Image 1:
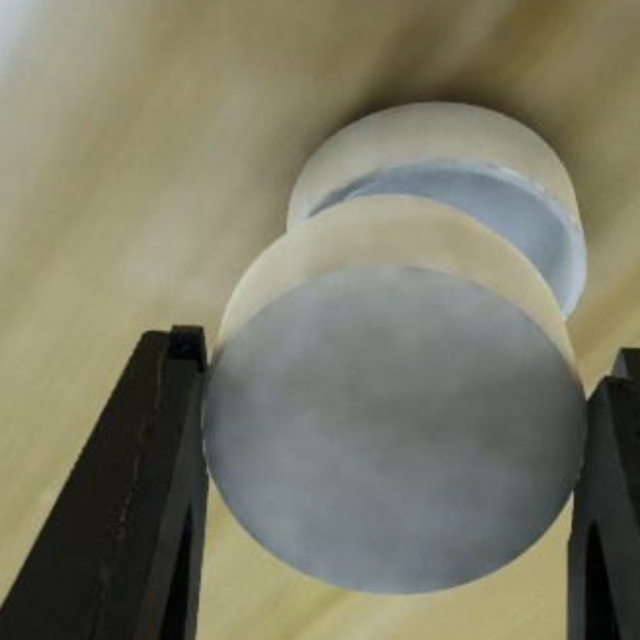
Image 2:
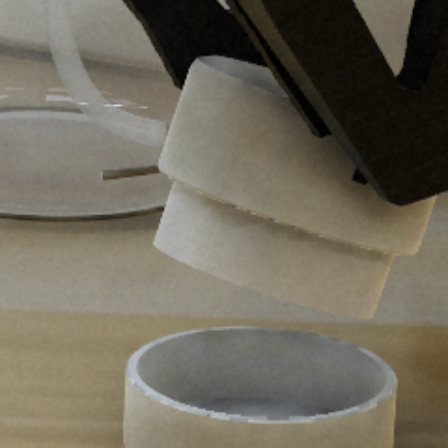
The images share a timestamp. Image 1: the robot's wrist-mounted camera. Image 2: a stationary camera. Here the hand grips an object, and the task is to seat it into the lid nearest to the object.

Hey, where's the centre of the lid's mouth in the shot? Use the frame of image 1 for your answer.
(434, 278)

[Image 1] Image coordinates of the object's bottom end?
(390, 323)

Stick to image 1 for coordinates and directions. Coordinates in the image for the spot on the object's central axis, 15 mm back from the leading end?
(390, 392)

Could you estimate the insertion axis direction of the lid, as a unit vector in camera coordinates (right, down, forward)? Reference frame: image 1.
[0.06, -0.66, 0.75]

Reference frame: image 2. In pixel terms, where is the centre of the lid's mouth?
(261, 372)

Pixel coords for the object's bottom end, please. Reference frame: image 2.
(263, 279)

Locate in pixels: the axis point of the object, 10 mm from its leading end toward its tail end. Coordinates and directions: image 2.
(288, 203)

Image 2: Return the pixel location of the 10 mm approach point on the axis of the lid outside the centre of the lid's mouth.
(265, 296)

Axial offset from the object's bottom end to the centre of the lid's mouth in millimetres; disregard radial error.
10.1 mm

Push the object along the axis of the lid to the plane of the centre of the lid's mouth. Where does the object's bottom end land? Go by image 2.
(259, 355)

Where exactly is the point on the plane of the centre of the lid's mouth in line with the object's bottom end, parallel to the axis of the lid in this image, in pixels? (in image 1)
(388, 259)

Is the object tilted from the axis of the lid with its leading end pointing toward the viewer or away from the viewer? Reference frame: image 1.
away

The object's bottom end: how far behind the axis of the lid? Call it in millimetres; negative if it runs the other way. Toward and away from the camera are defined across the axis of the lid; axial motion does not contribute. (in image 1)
-3.2

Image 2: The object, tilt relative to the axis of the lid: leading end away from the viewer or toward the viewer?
toward

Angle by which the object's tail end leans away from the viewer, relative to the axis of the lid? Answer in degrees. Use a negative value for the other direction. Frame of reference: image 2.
13

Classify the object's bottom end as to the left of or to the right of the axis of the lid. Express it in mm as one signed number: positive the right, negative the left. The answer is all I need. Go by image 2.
-0.4

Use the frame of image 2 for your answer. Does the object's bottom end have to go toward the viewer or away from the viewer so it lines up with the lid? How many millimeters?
toward, 5.9 mm

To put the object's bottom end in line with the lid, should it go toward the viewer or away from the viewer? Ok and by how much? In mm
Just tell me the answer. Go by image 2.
toward, 5.9 mm

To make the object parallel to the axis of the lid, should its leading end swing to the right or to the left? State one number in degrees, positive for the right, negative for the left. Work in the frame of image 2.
16
